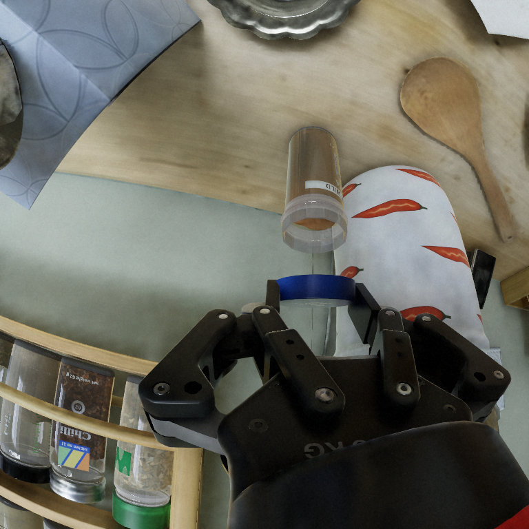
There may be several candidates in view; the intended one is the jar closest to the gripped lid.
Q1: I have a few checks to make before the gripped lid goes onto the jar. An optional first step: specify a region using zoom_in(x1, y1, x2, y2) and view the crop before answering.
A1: zoom_in(260, 190, 400, 330)
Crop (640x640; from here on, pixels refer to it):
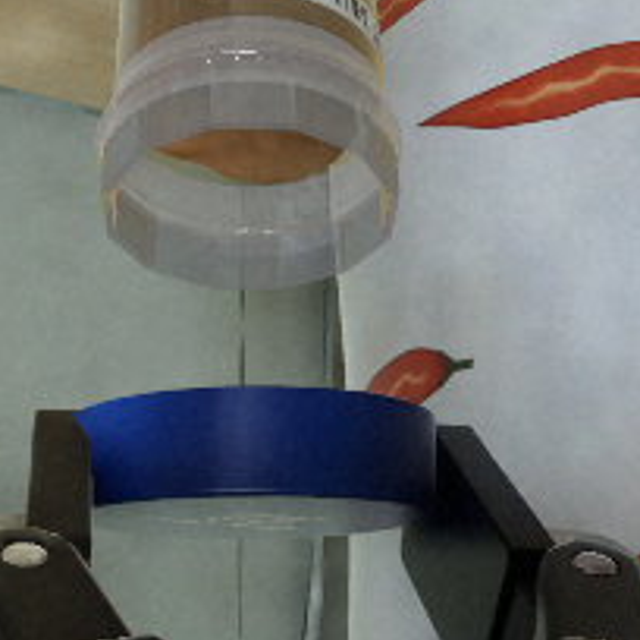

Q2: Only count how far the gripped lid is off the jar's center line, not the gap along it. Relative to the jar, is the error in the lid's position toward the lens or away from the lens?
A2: Away from the lens

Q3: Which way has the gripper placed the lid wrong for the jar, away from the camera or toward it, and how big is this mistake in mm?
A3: Away from the camera, 3 mm.

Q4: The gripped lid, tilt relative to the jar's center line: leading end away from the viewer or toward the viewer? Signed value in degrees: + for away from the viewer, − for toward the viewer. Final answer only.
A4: -13

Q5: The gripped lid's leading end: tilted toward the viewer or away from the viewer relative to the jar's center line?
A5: Toward

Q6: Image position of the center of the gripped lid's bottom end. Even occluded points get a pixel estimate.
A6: (251, 426)

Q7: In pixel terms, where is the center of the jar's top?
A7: (249, 214)

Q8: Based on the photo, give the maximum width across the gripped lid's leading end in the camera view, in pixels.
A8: 369 px

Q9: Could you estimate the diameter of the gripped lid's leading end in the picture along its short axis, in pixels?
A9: 73 px

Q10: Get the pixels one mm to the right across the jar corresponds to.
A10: 6.8

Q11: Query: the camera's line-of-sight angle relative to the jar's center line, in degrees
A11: 56°

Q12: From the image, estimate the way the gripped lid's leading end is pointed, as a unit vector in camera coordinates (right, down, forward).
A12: [0.03, -0.97, 0.26]

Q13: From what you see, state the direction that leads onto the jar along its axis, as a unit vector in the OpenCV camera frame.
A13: [0.09, -0.88, 0.46]

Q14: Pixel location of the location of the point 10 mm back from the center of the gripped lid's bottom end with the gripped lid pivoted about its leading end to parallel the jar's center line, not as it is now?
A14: (250, 495)
